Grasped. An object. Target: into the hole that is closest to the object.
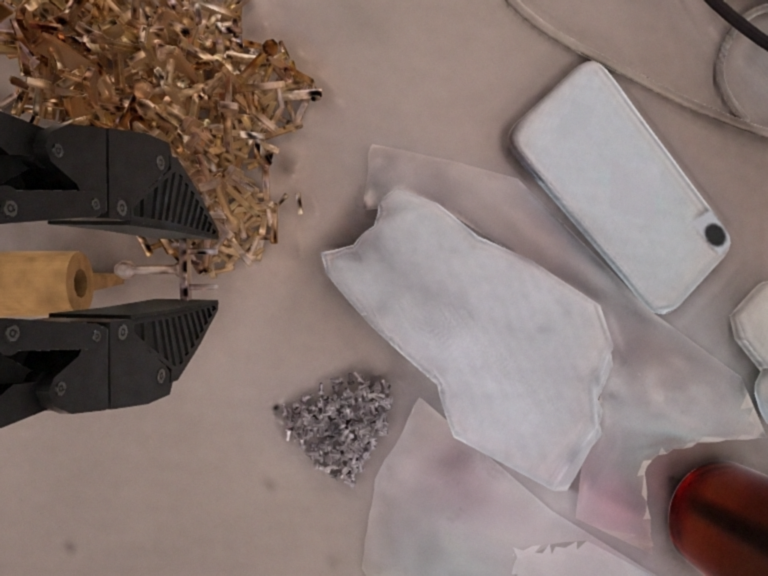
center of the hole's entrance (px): (80, 283)
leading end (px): (115, 269)
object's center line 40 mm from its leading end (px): (217, 269)
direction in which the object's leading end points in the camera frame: [-0.99, 0.02, -0.17]
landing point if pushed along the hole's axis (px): (86, 270)
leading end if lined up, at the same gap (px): (110, 282)
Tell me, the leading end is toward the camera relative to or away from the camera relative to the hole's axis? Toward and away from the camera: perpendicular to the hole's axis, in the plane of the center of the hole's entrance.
away
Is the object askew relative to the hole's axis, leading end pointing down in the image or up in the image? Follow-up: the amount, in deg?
0°
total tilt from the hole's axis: 1°
